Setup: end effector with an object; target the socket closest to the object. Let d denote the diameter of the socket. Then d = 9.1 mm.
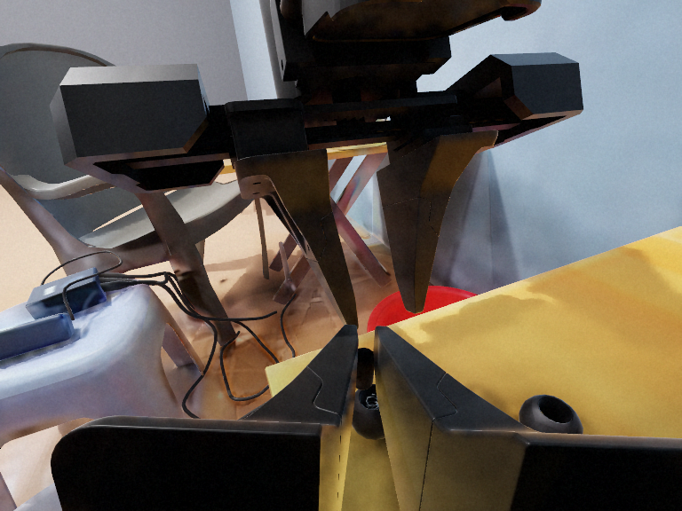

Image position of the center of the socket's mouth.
[372, 397]
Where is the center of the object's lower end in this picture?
[362, 381]
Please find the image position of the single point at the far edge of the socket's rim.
[372, 386]
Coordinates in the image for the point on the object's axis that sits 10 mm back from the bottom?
[363, 360]
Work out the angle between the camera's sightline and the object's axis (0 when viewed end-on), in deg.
43
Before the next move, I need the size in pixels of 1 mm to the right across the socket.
2.9
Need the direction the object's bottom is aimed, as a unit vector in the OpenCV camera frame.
[-0.04, 0.91, 0.42]
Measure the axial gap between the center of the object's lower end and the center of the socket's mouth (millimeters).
2.7
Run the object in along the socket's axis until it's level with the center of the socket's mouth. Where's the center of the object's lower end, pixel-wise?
[362, 387]
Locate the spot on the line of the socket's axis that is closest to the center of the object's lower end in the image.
[372, 391]
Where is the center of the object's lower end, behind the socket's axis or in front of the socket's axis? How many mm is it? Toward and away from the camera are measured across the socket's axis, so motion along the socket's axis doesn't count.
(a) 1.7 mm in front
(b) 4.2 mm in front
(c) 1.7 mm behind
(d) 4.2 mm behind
d
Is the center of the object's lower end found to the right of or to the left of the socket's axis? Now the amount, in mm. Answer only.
3.6 mm left
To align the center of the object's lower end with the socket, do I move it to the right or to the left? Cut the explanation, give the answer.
right
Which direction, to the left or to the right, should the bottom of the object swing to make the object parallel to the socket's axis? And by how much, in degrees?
6° right
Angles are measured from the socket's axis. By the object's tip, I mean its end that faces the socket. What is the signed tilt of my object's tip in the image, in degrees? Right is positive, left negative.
-6°
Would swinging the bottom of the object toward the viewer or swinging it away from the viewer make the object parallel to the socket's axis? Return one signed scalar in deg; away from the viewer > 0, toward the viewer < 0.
3
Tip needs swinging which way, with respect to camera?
Away from the camera.
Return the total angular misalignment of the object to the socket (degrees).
7
